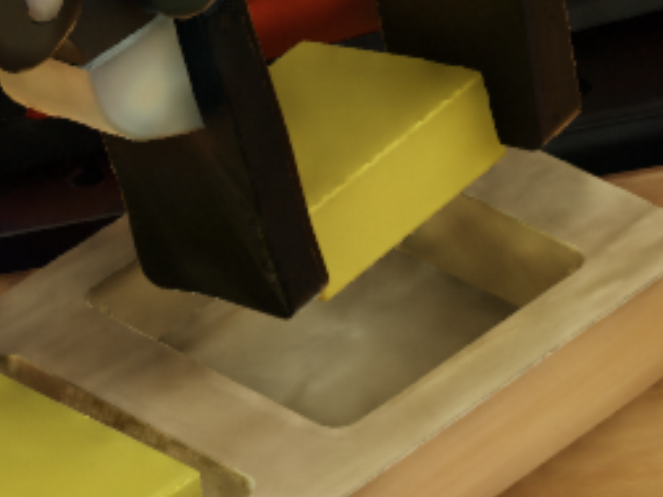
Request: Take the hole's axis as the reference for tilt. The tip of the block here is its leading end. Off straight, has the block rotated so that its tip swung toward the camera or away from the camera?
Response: Toward the camera
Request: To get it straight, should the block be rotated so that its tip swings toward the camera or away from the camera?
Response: Away from the camera
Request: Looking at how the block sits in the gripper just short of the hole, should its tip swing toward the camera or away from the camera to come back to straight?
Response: Its tip should swing 7.3° away from the camera.
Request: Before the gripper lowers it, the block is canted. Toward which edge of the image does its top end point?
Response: Left
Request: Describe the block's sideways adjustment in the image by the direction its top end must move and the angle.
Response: Right, 8.9°
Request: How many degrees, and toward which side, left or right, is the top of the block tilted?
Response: 8.9 degrees, left
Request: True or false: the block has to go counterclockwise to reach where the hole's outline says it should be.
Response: False.
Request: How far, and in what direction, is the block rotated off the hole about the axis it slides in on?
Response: 6.1 degrees counterclockwise
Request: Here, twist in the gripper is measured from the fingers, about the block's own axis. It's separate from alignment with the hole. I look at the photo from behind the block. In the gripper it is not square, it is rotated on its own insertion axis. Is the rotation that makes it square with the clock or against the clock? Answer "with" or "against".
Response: with
